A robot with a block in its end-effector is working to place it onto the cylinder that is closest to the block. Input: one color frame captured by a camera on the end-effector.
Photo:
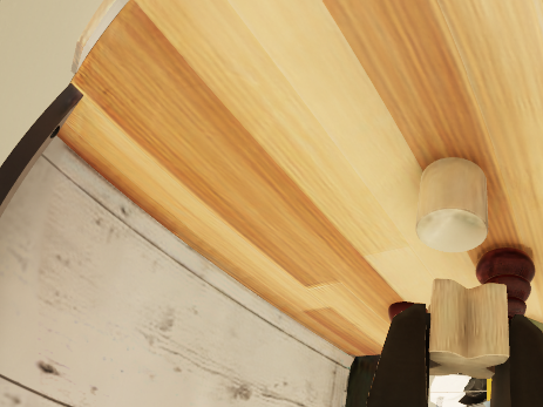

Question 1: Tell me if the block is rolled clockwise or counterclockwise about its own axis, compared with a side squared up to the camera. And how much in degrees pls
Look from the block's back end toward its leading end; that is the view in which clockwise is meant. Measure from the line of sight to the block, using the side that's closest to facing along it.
Clockwise, 9°

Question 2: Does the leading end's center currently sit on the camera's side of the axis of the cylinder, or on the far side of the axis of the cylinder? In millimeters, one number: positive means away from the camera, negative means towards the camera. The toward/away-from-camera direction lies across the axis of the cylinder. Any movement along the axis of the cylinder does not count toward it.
-3.5

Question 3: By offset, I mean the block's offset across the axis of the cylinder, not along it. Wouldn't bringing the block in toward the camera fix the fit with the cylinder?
No

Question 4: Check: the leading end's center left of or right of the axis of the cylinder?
Right

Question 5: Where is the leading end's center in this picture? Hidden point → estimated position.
x=464, y=299

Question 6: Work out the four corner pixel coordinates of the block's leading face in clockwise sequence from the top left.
x=432, y=277, x=507, y=283, x=490, y=317, x=427, y=312

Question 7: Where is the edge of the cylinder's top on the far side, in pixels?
x=451, y=253

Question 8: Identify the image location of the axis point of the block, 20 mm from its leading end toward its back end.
x=464, y=353

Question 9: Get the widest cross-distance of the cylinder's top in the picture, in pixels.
73 px

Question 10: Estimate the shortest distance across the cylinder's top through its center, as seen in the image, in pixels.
45 px

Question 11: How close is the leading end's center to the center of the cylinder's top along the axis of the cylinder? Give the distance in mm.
31.8 mm

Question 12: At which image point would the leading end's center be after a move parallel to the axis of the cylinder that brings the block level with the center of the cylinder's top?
x=465, y=227

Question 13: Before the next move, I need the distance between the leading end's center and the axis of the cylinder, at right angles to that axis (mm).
6.4 mm
